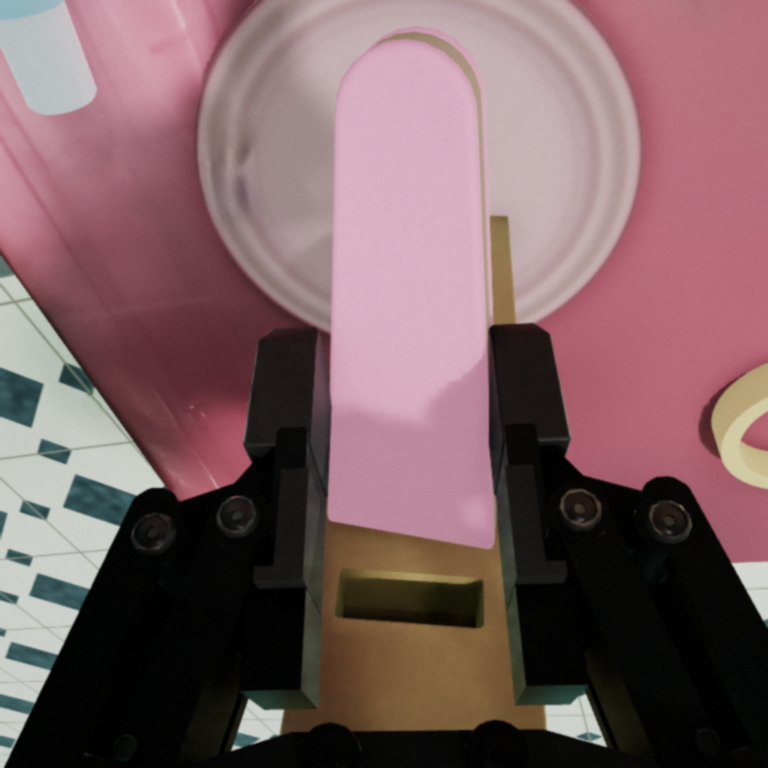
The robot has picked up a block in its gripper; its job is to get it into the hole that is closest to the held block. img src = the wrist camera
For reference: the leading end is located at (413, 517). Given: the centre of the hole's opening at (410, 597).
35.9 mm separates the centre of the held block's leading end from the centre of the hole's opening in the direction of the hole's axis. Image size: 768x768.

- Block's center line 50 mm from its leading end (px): (415, 274)
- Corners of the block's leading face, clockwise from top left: (342, 485), (499, 512), (492, 553), (326, 522)
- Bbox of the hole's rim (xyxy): [334, 567, 484, 628]
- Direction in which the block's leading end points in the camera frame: [0.02, 0.79, 0.61]
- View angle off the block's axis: 42 degrees
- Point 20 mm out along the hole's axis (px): (412, 549)
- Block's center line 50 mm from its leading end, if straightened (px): (424, 303)
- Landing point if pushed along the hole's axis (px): (408, 610)

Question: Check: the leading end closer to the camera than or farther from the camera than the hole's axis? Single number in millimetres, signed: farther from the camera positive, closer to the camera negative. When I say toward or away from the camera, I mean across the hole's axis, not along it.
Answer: -3

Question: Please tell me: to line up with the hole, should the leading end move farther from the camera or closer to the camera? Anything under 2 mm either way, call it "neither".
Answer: Farther

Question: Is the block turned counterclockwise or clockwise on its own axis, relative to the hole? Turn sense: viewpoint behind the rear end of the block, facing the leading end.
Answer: Clockwise

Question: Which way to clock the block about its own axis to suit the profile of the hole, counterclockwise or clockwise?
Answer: Counterclockwise

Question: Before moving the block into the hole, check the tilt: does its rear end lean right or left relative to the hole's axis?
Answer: Left

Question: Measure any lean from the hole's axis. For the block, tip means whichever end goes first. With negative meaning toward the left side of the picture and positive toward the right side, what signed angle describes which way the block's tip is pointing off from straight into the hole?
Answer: +2°

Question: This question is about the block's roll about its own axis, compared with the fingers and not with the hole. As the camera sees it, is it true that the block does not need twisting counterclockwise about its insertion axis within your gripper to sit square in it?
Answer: No

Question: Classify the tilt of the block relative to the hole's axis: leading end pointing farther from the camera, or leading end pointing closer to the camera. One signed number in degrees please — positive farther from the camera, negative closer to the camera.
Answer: -8

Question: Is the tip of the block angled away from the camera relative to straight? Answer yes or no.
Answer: no
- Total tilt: 8 degrees
